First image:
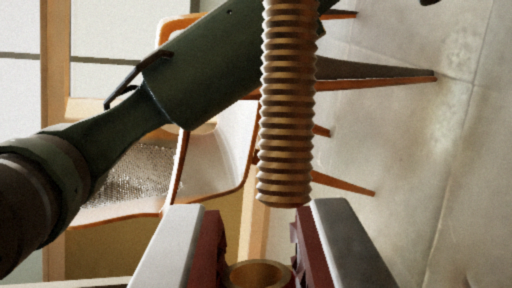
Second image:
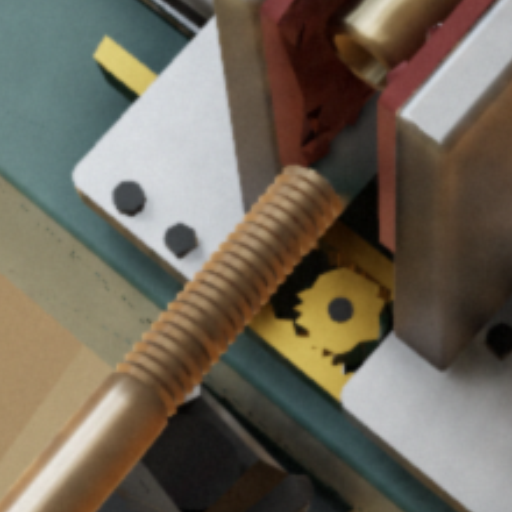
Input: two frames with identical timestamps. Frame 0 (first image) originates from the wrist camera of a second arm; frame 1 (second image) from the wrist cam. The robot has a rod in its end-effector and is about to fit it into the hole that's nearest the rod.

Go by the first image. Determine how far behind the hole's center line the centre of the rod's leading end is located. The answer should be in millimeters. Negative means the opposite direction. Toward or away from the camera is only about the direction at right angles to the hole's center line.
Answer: -3.6
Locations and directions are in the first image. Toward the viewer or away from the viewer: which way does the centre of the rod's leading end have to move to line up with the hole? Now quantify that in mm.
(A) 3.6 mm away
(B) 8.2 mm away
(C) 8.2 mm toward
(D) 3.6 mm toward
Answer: A
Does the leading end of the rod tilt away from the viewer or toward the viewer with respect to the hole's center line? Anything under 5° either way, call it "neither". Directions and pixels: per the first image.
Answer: toward
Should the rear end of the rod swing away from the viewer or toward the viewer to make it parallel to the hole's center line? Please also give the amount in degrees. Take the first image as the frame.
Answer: toward, 12°
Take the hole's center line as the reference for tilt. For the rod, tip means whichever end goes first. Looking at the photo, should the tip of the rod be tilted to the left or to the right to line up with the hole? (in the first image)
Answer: To the right.
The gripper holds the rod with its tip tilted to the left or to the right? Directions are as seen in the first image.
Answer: The tip is tilted to the left.
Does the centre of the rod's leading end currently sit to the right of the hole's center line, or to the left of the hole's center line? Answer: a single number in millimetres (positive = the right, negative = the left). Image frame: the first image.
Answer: 3.5
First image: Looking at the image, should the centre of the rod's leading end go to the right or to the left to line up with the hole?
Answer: left
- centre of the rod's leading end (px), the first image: [283, 205]
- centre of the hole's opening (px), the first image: [256, 275]
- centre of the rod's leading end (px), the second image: [317, 185]
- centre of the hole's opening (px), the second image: [363, 61]
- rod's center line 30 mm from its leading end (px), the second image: [107, 434]
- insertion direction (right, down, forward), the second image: [0.66, -0.73, 0.15]
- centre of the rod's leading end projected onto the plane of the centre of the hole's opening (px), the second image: [393, 100]
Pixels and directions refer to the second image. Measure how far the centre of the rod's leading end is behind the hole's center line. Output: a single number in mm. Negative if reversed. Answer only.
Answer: 2.6
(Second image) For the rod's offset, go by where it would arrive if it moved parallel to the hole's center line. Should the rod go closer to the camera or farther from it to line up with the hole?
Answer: Closer
